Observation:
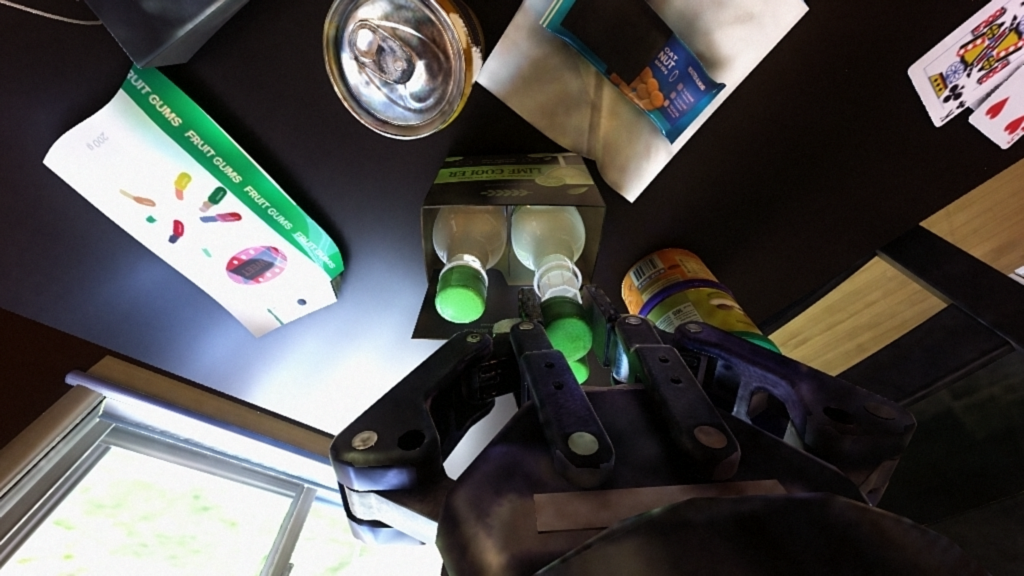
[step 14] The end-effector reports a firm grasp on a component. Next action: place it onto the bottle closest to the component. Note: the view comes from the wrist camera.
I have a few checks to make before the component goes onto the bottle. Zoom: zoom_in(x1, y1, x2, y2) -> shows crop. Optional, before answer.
zoom_in(480, 260, 600, 380)
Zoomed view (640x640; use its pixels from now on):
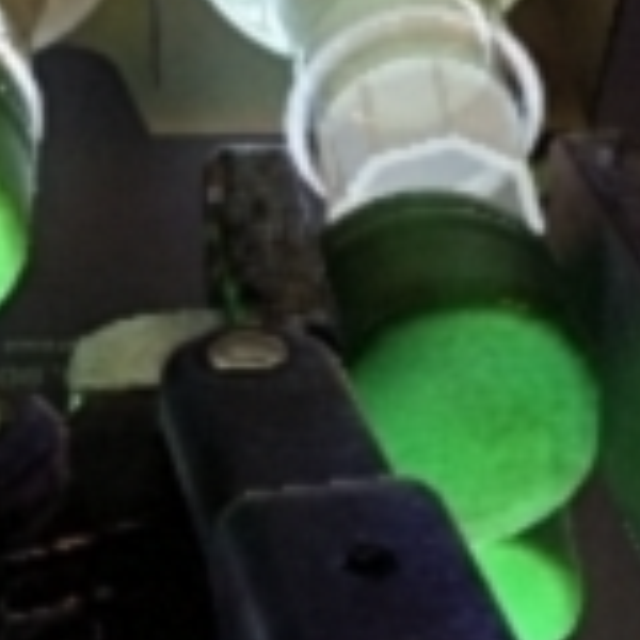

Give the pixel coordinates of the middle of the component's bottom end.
x=419, y=320

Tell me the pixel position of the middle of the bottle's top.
x=436, y=223

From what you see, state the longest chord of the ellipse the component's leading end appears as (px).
295 px

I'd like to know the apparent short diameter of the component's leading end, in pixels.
255 px

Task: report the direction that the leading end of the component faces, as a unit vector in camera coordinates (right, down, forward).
[-0.06, -0.39, 0.92]

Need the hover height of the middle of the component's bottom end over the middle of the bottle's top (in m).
0.0168 m

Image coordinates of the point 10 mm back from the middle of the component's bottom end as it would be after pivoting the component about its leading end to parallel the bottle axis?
x=434, y=398

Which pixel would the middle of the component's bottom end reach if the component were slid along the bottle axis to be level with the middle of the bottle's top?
x=398, y=204

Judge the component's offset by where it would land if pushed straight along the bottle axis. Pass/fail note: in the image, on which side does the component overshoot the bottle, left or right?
Left

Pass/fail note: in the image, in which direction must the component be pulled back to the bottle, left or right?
Right

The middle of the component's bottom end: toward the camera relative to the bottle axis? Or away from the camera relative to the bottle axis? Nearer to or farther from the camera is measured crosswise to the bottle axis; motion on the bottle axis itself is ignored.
Toward

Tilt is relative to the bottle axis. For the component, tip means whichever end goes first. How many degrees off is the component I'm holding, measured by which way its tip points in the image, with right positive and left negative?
-5°

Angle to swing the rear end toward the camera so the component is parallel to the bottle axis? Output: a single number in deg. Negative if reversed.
-12
